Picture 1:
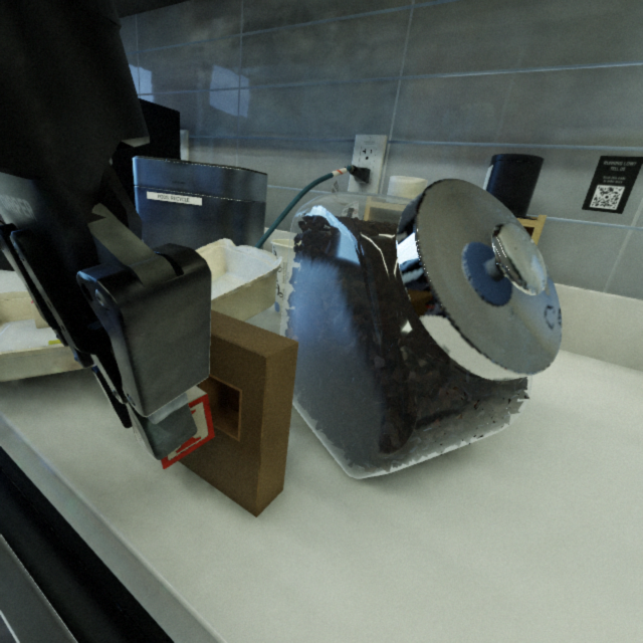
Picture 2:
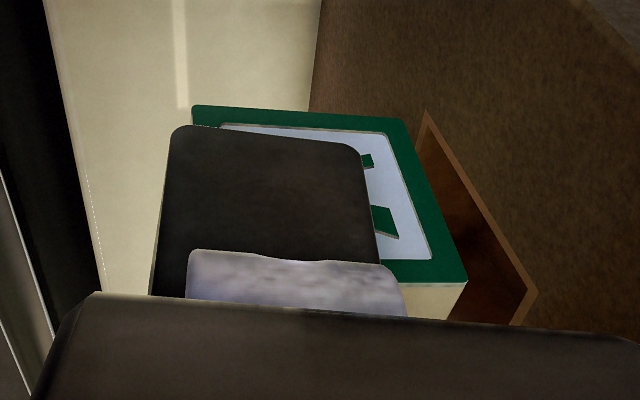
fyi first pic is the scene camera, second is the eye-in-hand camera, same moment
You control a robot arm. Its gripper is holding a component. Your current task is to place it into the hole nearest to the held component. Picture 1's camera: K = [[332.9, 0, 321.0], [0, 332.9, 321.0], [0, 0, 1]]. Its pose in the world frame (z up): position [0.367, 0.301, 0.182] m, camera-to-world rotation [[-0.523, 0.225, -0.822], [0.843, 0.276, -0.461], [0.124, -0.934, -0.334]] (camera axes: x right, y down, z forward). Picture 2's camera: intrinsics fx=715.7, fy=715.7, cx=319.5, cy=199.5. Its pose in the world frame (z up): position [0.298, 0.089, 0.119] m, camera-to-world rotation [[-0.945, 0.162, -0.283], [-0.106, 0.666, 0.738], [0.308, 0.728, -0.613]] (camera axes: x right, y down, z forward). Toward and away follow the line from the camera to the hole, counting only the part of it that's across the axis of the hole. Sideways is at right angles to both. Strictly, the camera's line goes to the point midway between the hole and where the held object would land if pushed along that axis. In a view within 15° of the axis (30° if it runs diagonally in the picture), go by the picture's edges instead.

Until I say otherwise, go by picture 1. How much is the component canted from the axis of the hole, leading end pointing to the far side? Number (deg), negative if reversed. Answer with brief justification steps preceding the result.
If it were straight, the component would be seen about 59° from end-on
It's seen about 70° from end-on
Its tail end leans 70 - 59 = 11° to the far side, so its leading end points to the near side
Answer: -11
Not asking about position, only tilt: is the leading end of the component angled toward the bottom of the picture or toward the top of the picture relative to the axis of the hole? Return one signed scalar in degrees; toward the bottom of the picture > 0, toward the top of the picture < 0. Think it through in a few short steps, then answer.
Leading end at (196,404)
10 mm back along its center line: (179,413)
If it were straight, that would be at (180,412)
The difference has a component of 0.4 px toward the bottom of the picture
At about 1.86 px/mm, that's 0.4 / 1.86 = 0.2 mm
Its tail end leans asin(0.2 / 10) = 1° that way, so its leading end points toward the top of the picture
Answer: -1
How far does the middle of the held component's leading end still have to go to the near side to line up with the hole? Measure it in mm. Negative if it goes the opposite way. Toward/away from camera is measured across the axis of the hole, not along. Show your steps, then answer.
Picture 1: leading end at (196,404), hole at (219,404)
Picture 2: leading end at (398,266), hole at (446,267)
Let g be the gap along the axis, d the offset away from picture 1's camera, and s the offset downward in picture 1
s ≈ -6.4 mm
In picture 1 it looks 10.4 mm out along the axis: 0.83 g + 0.56 d + 0.01 s = 10.4
In picture 2 it looks -1.4 mm across the axis (down is positive): -0.96 d - 0.28 s = -1.4
Solving: g = 10.4 mm, d = 3.3 mm
Answer: 3.3
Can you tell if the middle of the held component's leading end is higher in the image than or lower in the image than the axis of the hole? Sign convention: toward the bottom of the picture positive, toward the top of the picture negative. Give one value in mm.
-6.4
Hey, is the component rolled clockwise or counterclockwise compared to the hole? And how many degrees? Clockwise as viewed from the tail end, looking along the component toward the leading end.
2° counterclockwise
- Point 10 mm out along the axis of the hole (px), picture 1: (205,412)
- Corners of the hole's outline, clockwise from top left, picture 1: (200,371), (239,391), (237,438), (200,416)
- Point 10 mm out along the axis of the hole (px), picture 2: (386,280)
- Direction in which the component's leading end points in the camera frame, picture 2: [0.96, 0.03, 0.28]
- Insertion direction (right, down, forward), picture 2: [0.95, -0.16, 0.28]
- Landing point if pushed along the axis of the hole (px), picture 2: (464,253)
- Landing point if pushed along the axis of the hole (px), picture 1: (211,396)
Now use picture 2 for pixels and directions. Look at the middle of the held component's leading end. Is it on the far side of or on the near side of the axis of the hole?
Near side
